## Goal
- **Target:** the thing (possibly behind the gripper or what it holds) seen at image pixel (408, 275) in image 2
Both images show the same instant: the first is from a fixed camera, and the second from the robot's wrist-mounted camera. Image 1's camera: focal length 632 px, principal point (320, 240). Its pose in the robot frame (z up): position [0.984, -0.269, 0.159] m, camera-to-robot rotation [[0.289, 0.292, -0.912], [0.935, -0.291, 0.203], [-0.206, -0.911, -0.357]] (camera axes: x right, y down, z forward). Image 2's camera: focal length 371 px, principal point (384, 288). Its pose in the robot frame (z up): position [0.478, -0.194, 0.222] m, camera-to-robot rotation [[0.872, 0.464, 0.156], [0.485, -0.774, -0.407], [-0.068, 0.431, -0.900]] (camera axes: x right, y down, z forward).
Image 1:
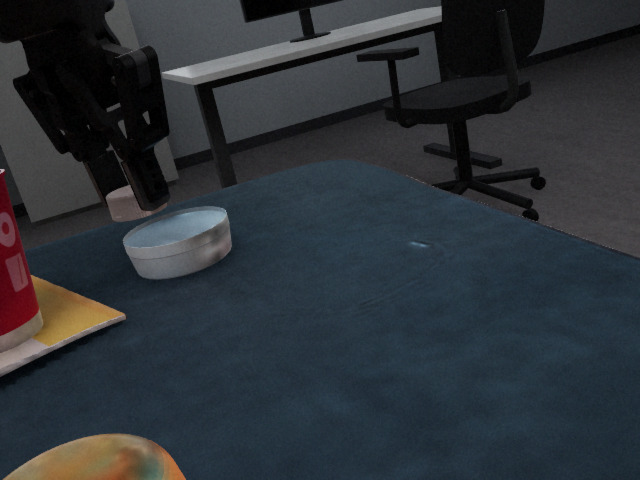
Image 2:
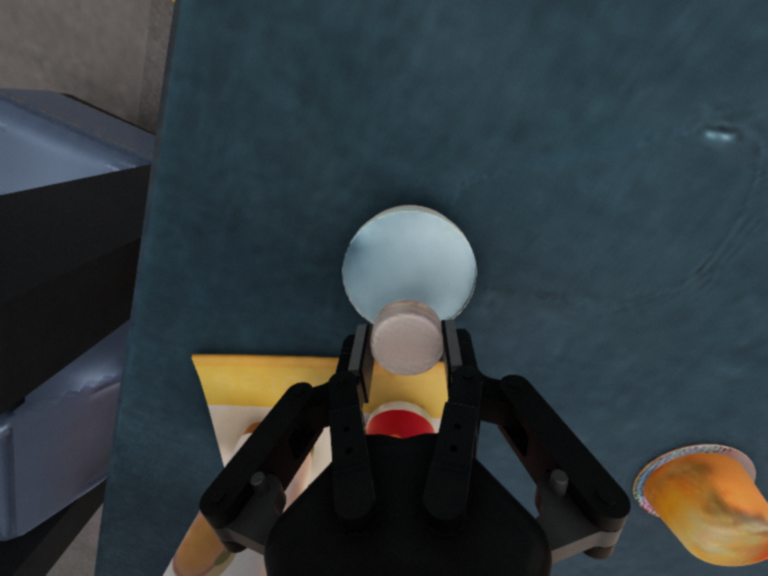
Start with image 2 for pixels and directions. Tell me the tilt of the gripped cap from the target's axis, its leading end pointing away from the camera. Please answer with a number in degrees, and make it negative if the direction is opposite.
+1
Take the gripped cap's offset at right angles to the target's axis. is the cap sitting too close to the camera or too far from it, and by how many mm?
too far from the camera, 23 mm
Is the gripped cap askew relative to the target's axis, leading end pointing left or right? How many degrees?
1° right
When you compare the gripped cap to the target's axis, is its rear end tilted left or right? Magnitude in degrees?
1° left
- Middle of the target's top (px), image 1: (176, 229)
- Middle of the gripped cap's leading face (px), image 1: (140, 211)
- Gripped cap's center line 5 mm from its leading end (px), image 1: (138, 205)
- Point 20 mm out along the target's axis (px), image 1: (168, 204)
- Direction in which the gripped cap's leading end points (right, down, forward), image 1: [0.20, 0.92, 0.34]
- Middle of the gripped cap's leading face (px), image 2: (407, 330)
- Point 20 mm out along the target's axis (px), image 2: (408, 289)
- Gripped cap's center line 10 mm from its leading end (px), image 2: (406, 339)
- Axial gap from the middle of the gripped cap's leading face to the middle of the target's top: 24 mm
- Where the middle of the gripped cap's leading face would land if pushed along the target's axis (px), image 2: (407, 309)
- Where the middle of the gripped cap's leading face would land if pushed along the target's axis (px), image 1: (150, 242)
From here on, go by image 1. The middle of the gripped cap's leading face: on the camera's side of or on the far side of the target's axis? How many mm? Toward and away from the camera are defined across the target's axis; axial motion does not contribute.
11 mm to the camera's side
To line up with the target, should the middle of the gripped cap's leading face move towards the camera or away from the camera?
Away
